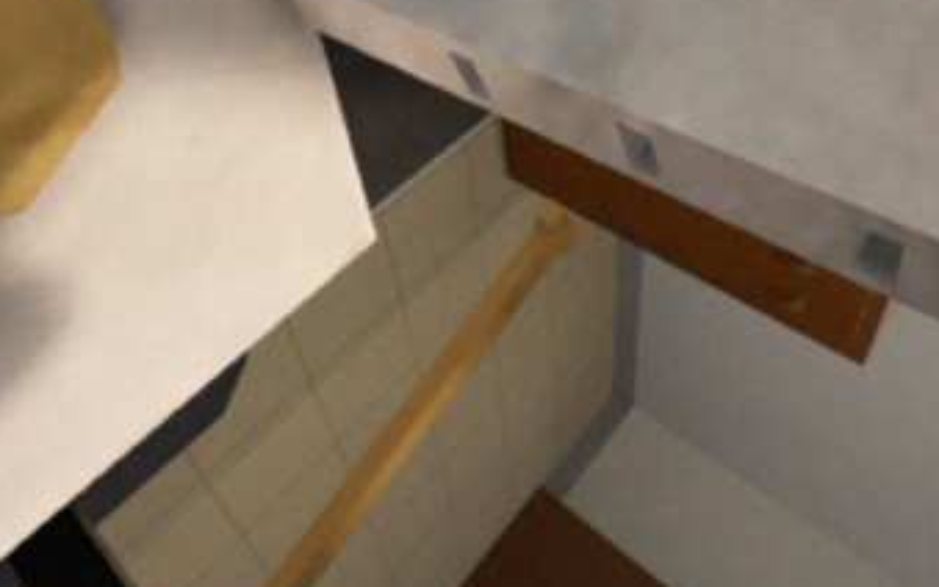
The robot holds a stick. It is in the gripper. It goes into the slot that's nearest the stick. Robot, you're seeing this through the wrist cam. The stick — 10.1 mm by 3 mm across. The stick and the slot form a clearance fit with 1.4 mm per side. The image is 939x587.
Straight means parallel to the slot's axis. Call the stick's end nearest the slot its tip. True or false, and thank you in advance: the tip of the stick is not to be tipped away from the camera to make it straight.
False
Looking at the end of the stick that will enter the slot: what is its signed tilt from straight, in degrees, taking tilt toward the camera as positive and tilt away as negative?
4°
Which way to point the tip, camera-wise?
Away from the camera.
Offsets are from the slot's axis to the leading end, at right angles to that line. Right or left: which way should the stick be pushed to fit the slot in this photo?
It should be pushed to the right.
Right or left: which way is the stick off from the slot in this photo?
It's off to the left.
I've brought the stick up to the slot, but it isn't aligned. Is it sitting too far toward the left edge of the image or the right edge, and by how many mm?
The left edge, 3.2 mm
